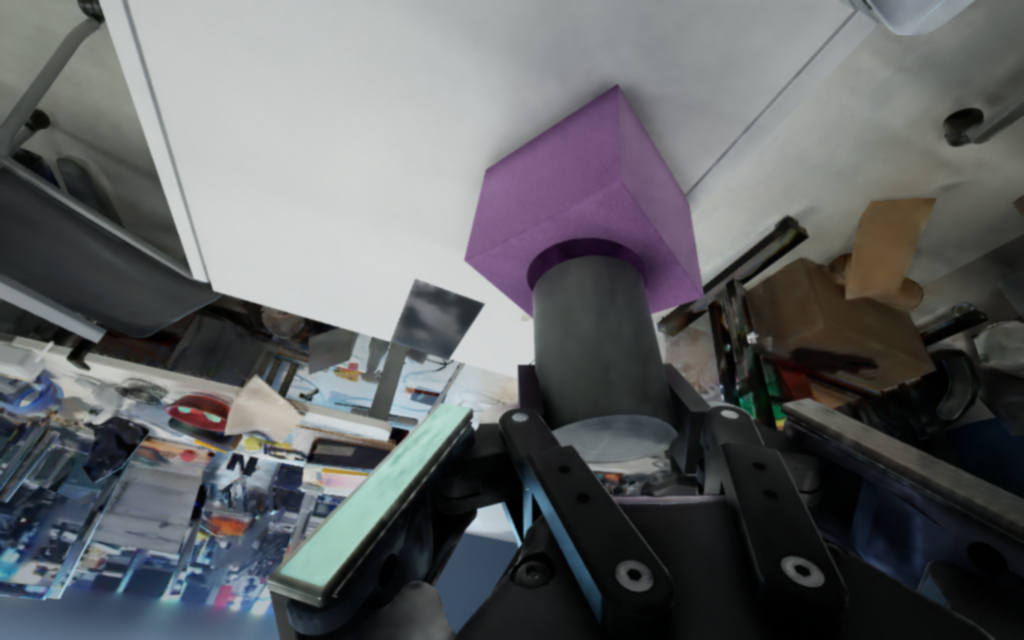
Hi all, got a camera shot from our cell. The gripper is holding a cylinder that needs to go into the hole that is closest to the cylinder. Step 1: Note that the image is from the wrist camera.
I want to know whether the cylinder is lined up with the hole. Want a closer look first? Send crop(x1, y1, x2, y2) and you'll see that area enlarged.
crop(440, 180, 730, 470)
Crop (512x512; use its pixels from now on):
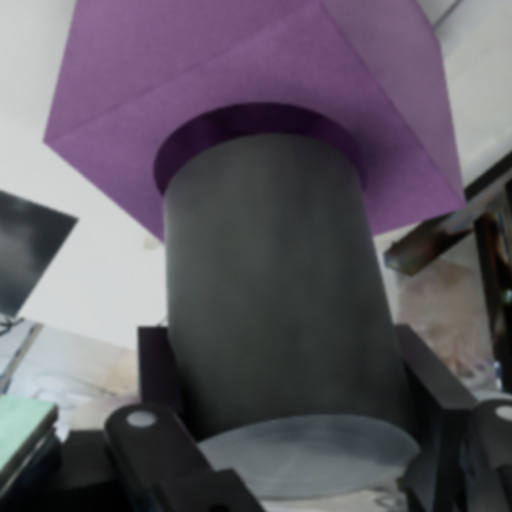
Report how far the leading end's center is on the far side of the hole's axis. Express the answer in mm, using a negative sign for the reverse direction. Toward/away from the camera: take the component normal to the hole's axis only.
2.8
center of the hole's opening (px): [258, 178]
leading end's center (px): [259, 197]
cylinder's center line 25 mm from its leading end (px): [272, 290]
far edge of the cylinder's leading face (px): [258, 253]
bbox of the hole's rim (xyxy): [153, 102, 368, 239]
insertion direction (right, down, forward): [0.12, -0.81, 0.57]
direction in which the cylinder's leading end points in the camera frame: [-0.01, -0.81, 0.58]
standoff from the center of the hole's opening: 3.4 mm
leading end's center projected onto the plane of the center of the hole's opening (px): [260, 186]
